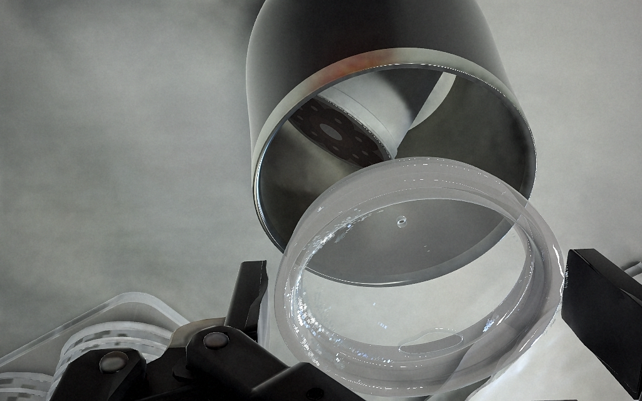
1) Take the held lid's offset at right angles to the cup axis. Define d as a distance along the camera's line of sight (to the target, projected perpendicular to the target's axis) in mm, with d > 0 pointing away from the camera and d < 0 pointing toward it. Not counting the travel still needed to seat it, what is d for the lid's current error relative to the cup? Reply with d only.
23
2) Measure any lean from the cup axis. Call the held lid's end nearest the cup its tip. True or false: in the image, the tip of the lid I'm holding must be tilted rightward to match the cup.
True
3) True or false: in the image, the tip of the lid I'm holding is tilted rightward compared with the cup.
False
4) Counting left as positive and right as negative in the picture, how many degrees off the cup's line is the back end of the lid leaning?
-1.6°
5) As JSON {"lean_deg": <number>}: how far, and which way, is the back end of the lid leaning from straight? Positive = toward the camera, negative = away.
{"lean_deg": 6.4}
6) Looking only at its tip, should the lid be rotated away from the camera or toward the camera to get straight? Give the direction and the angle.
Toward the camera, 6.4°
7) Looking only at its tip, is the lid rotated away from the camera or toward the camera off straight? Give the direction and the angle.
Away from the camera, 6.4°
